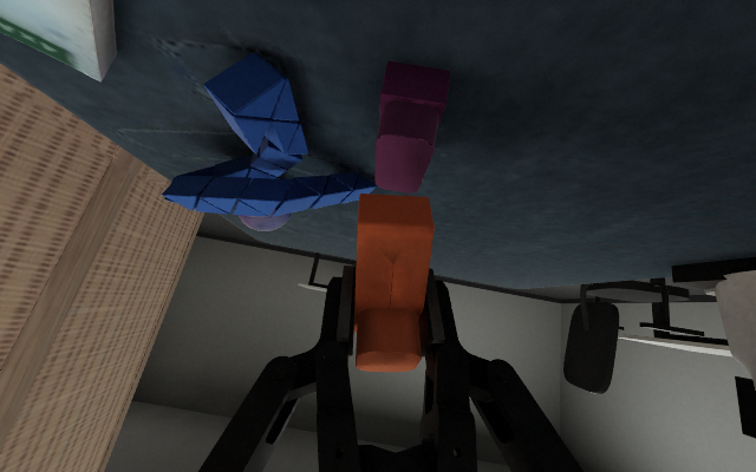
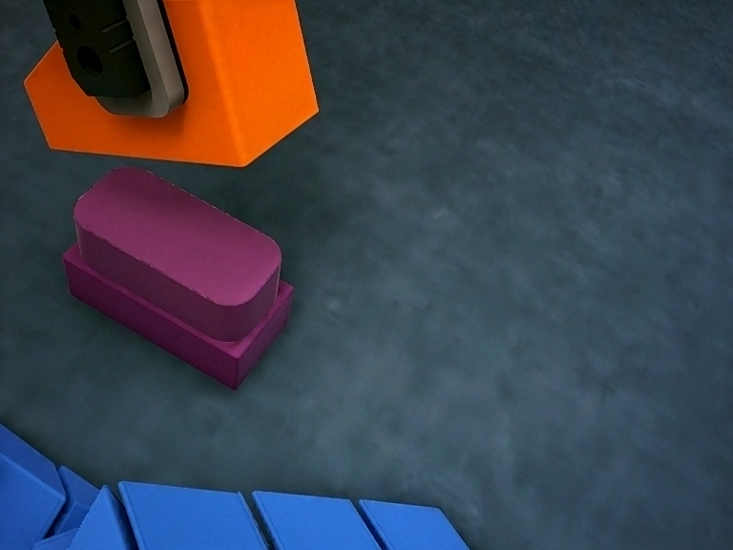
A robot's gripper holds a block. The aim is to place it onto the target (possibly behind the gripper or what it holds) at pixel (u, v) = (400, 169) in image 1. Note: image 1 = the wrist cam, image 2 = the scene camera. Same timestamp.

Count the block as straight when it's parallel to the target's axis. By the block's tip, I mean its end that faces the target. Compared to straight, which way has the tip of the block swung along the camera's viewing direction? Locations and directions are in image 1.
Away from the camera
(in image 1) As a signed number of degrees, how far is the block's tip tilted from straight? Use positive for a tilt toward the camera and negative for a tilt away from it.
-26°
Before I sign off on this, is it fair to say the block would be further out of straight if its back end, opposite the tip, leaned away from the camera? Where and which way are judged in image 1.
No
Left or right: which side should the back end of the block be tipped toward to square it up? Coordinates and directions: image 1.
Left
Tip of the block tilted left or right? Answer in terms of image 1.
Left
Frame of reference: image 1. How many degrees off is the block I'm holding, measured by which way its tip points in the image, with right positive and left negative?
-9°
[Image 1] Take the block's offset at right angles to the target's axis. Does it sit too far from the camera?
Yes.
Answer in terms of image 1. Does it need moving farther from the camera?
No.
